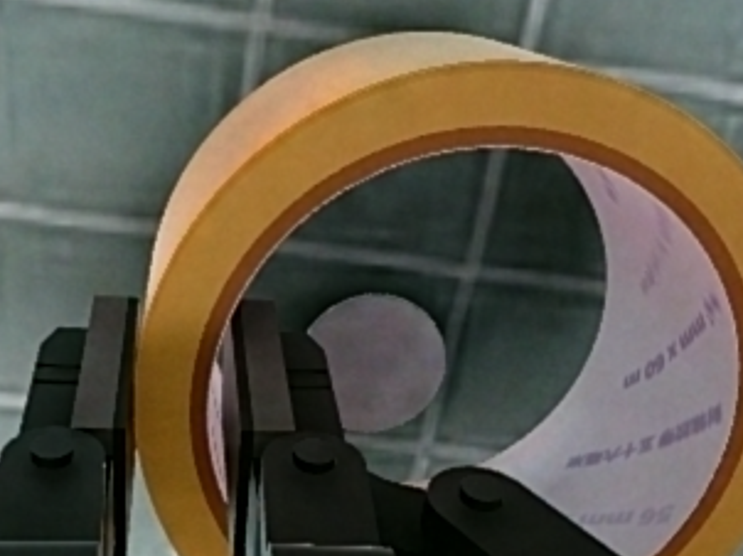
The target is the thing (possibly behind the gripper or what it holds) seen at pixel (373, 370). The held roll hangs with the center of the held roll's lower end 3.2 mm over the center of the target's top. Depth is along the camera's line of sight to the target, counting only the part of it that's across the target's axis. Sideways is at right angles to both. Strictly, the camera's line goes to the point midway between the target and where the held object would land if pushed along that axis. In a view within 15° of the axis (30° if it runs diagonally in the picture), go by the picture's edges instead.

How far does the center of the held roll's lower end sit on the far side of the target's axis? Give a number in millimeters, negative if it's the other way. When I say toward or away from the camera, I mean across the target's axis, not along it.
-12
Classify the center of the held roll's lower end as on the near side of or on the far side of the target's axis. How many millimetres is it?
Near side, 12 mm
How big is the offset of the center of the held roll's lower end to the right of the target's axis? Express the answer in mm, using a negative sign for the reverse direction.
11
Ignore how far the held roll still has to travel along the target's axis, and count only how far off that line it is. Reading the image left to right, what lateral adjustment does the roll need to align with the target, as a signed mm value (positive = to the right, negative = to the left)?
-11 mm
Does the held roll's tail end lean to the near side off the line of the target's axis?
Yes
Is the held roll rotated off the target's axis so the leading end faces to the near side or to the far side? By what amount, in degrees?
Far side, 4.0°
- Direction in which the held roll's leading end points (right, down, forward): [-0.01, -0.38, 0.92]
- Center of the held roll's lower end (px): [405, 301]
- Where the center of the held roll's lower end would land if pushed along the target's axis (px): [402, 295]
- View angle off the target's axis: 26.1°
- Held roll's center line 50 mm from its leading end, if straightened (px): [468, 425]
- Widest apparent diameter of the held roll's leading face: 525 px
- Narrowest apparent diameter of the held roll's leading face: 484 px
